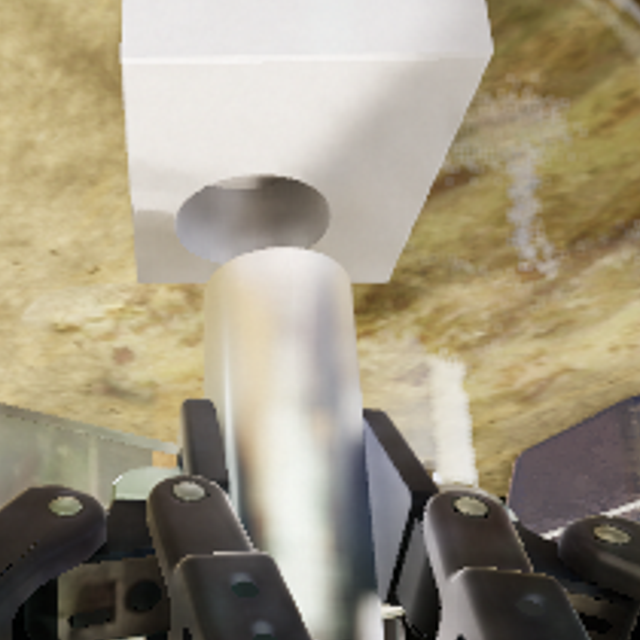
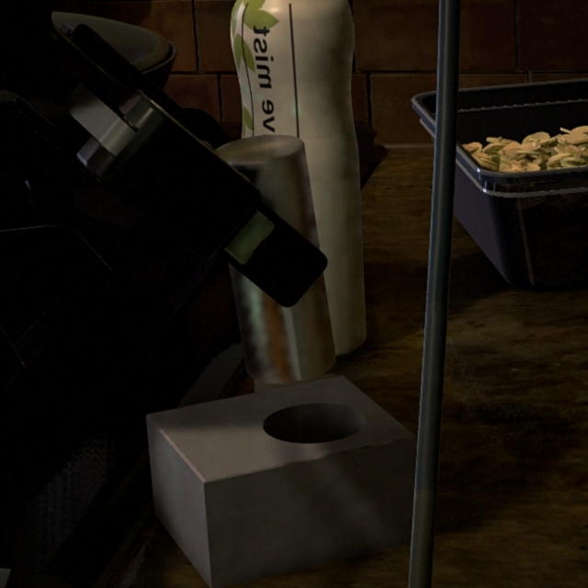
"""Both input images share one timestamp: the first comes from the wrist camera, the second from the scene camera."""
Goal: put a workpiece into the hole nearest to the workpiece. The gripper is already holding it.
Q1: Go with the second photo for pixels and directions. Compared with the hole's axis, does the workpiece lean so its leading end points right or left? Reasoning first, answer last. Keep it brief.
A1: Leading end at [291, 365]
50 mm back along its center line: [272, 230]
If it were straight, that would be at [283, 227]
The difference has a component of 11.1 px left
At about 2.97 px/mm, that's 11.1 / 2.97 = 3.7 mm
Its tail end leans asin(3.7 / 50) = 4° that way, so its leading end points right
Answer: right
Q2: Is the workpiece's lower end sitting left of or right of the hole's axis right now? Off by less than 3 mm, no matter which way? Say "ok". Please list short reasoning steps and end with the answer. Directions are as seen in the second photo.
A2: Leading end at [291, 365], hole at [314, 422]
Gap along the axis ≈ 21.1 mm
Pushed straight in, it lands at [294, 421]
Its miss has a component of 19.0 px left
Scale that way ≈ 2.86 px/mm
Offset = 19.0 / 2.86 = 6.6 mm
Answer: left
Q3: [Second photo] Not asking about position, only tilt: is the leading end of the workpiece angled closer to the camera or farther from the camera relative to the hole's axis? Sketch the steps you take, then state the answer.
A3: If it were straight, the workpiece would be seen about 69° from end-on
It's seen about 67° from end-on
Its tail end leans 69 - 67 = 2° closer to the camera, so its leading end points farther from the camera
Answer: farther
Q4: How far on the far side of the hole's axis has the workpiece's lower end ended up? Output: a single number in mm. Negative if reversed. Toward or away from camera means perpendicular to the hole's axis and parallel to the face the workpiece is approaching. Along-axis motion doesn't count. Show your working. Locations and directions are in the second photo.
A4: The second photo: leading end at [291, 365], hole at [314, 422]
The first photo: leading end at [276, 291], hole at [251, 223]
Let g be the gap along the axis, d the offset away from the second photo's camera, and s the offset to the right in the second photo
s ≈ -6.6 mm
In the second photo it looks 20.2 mm out along the axis: 0.92 g + 0.39 d = 20.2
In the first photo it looks 4.8 mm across the axis (right is positive): 0.89 d - 0.45 s = 4.8
Solving: g = 21.1 mm, d = 2.1 mm
Answer: 2.1
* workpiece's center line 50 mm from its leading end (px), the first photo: [284, 509]
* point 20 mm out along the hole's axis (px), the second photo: [311, 369]
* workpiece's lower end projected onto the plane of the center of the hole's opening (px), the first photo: [272, 209]
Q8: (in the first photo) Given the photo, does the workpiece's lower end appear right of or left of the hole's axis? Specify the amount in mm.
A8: right, 4.9 mm
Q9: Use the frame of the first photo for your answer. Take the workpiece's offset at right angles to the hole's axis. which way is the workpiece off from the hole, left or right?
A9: right
